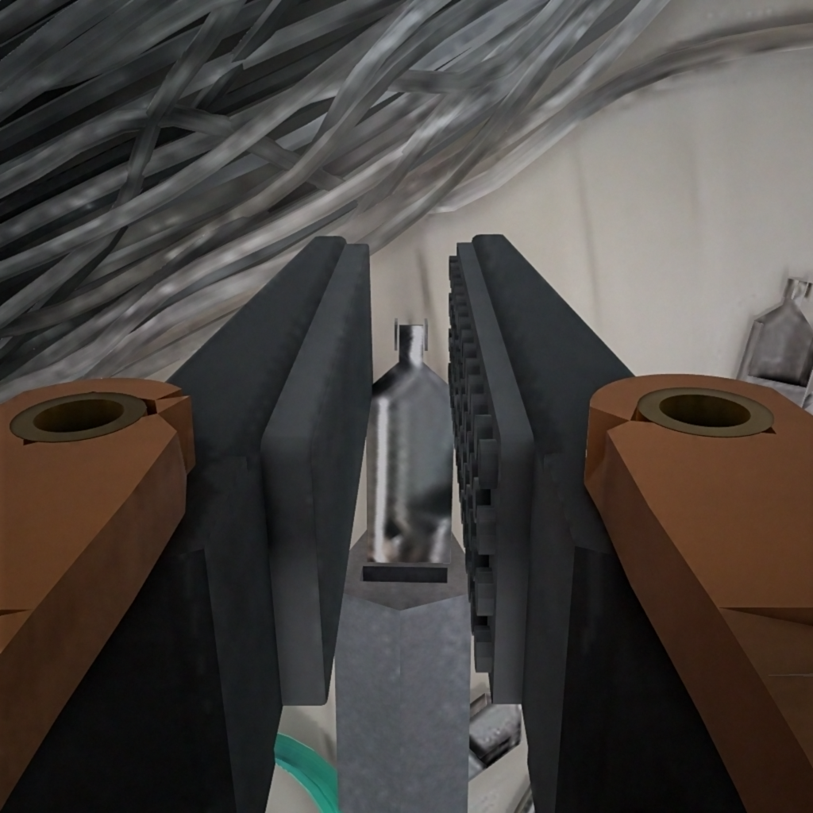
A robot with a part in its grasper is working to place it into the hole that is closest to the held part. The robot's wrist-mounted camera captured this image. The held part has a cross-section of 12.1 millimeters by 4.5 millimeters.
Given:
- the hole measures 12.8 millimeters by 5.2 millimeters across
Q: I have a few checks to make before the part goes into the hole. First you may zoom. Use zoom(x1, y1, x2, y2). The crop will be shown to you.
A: zoom(230, 290, 620, 680)
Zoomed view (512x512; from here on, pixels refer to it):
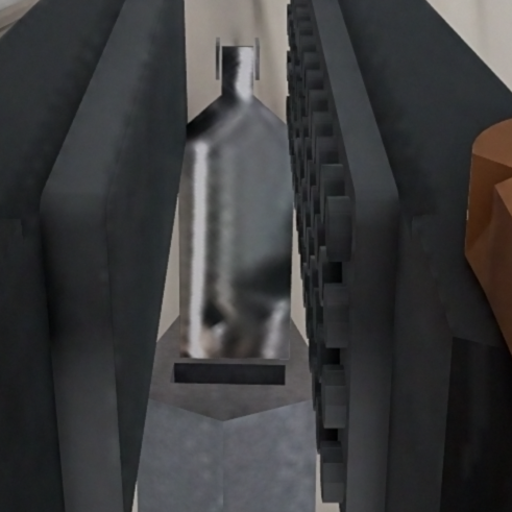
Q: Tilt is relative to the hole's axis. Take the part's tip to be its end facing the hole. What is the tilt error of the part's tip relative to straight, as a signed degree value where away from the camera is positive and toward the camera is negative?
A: +4°
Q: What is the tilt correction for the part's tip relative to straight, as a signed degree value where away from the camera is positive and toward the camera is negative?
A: -4°
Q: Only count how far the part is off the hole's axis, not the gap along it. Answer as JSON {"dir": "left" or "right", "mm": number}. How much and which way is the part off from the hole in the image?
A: {"dir": "right", "mm": 0.7}
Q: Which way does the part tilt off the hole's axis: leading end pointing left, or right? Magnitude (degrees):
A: 0°
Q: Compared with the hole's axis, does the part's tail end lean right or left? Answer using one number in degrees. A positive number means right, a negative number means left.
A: 0
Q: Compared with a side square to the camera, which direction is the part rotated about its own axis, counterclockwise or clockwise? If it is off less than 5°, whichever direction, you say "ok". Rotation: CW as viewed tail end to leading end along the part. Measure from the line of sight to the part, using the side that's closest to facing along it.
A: ok
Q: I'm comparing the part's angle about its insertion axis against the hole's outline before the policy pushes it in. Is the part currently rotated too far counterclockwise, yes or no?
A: Yes.
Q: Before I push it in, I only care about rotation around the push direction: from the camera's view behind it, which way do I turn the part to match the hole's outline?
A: Clockwise
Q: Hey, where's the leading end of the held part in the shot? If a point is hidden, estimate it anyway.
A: (234, 349)
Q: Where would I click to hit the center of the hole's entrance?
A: (228, 373)
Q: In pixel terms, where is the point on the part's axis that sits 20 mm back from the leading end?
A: (236, 181)
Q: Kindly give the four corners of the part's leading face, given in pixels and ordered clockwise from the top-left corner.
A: (181, 339), (287, 339), (289, 359), (179, 358)
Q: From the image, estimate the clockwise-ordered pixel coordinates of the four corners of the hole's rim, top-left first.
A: (174, 362), (285, 364), (285, 385), (169, 383)
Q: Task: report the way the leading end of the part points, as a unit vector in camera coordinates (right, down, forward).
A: [-0.01, 0.95, 0.31]
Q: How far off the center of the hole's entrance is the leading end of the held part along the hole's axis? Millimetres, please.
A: 2.8 mm
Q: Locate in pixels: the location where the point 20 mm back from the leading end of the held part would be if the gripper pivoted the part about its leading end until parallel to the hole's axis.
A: (234, 176)
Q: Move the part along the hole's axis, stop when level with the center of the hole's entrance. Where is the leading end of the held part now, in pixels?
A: (234, 371)
